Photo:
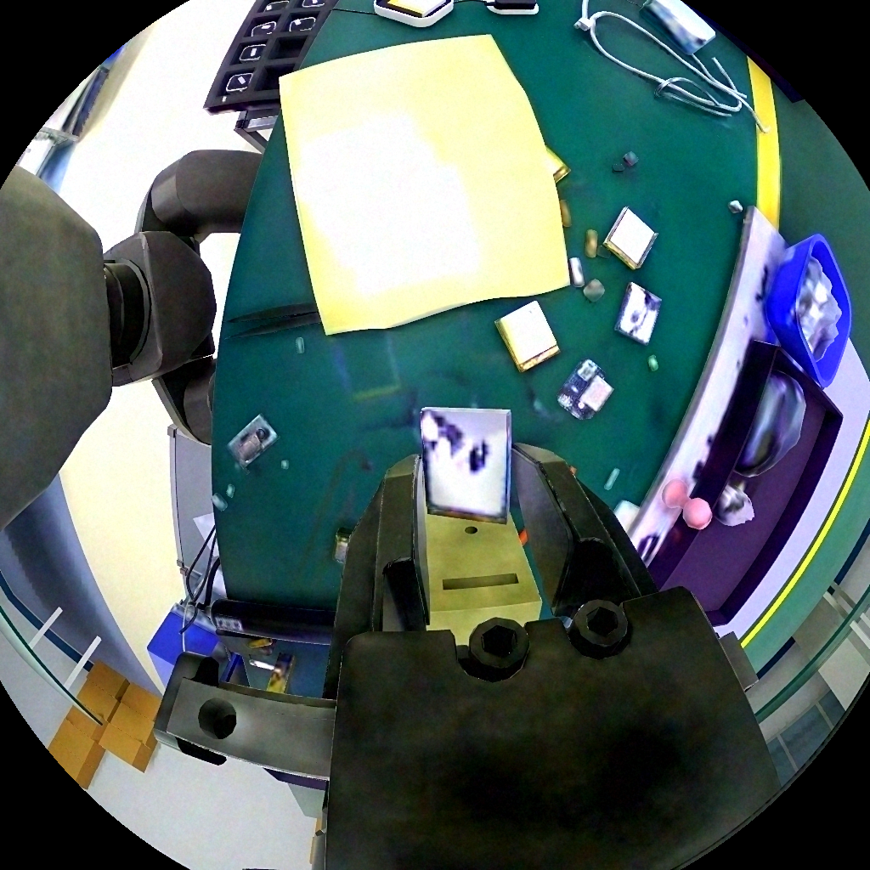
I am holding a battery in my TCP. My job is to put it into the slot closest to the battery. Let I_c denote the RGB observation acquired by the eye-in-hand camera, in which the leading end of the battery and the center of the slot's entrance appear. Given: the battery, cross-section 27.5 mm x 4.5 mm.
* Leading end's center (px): [467, 517]
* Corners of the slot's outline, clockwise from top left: [442, 579], [515, 572], [519, 583], [442, 590]
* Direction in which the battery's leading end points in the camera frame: [0.05, 0.97, 0.25]
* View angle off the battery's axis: 61°
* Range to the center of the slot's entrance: 13.6 cm
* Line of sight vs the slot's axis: 45°
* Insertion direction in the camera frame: [0.06, 0.93, 0.35]
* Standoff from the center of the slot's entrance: 31 mm
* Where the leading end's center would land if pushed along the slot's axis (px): [467, 582]
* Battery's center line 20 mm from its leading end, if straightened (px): [466, 463]
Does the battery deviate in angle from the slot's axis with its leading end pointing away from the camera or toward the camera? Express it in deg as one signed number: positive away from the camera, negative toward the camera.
-6
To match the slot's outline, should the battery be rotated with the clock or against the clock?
against
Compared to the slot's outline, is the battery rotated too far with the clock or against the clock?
with
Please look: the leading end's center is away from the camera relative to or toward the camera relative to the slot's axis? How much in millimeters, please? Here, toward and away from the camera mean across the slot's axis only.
1 mm toward
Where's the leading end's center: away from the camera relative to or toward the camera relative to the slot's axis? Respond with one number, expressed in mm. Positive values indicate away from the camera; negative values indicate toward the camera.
-1
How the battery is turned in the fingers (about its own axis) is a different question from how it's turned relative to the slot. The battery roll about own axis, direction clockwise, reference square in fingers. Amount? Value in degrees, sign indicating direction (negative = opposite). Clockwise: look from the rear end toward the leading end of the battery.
24
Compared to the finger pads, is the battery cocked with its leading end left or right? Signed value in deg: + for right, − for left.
-1
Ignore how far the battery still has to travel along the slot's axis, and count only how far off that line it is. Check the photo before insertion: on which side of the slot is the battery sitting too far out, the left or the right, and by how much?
The left, 5 mm
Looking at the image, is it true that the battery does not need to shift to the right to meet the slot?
No
